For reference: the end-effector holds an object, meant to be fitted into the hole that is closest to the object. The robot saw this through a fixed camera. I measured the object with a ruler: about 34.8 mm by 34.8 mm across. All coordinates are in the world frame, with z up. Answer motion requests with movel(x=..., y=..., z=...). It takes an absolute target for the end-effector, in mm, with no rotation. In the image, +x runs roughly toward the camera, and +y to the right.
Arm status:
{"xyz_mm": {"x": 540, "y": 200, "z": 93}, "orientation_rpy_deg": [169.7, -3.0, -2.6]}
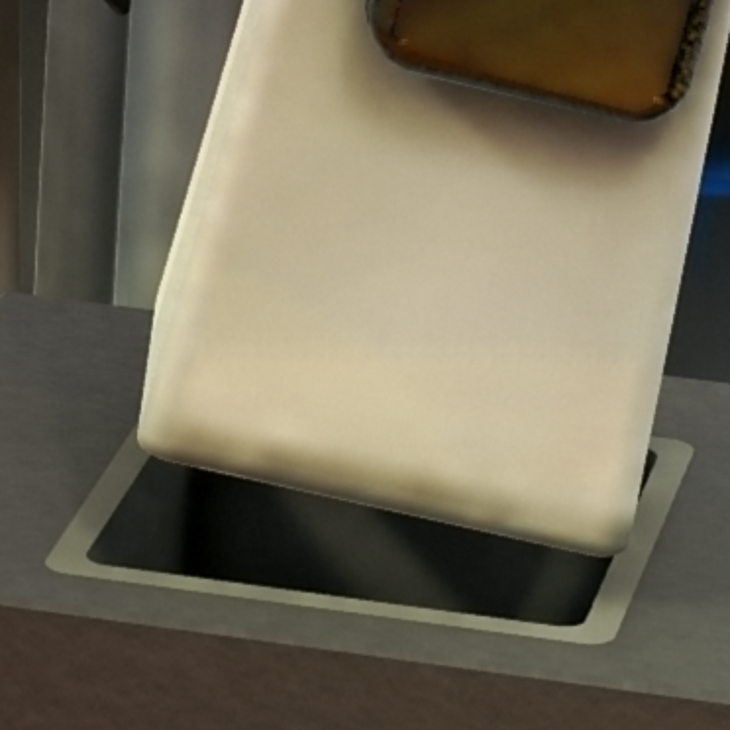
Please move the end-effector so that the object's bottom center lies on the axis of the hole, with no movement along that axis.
movel(x=540, y=200, z=93)
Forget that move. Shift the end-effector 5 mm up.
movel(x=540, y=200, z=98)
